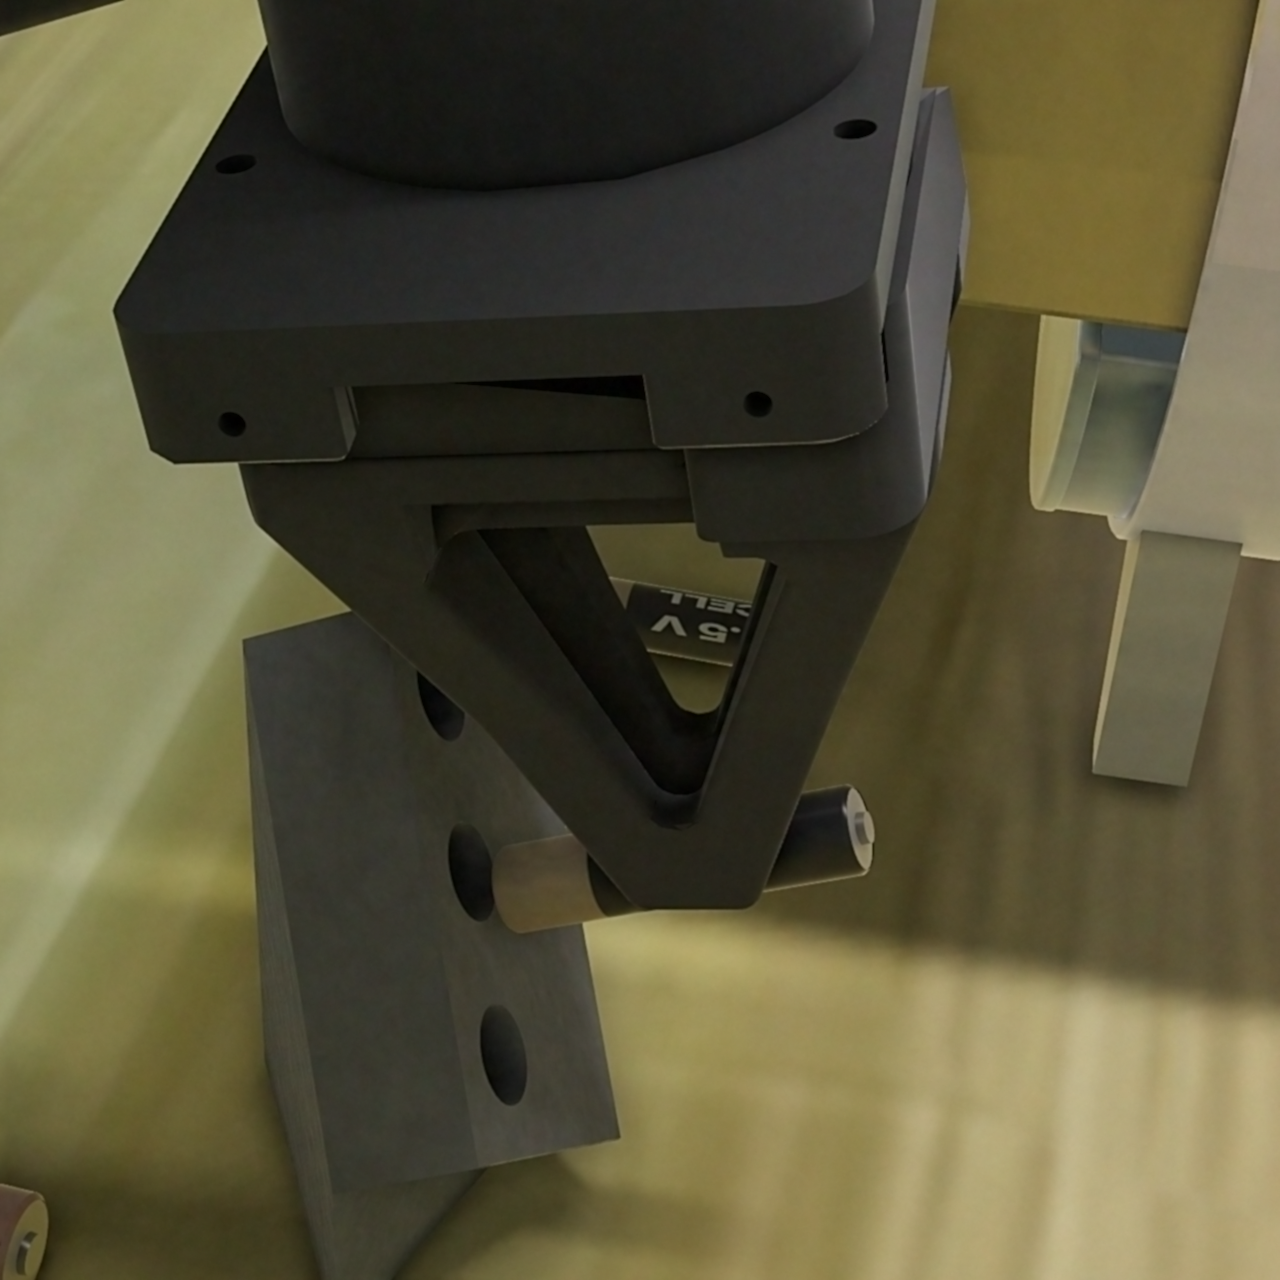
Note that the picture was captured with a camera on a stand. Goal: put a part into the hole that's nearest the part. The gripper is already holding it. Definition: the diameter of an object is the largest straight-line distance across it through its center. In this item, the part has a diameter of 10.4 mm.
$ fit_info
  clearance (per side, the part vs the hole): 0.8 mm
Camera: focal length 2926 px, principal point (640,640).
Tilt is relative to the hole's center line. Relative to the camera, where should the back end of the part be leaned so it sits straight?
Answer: Toward the camera
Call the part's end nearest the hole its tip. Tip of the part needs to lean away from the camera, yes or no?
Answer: Yes
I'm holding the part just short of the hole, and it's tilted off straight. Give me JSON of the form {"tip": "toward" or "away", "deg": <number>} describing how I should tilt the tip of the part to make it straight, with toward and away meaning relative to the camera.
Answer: {"tip": "away", "deg": 2.0}
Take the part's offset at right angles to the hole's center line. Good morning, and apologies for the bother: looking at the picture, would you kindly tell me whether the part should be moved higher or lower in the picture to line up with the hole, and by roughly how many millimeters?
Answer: Higher, by 3.0 mm
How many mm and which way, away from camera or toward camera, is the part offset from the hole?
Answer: 1.9 mm away from the camera.
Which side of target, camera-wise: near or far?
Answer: Far.
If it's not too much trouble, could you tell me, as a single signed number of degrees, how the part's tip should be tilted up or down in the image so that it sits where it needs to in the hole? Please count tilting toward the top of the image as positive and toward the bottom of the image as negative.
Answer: -2.3°
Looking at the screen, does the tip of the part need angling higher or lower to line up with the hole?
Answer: Lower
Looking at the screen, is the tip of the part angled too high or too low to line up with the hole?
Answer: Too high
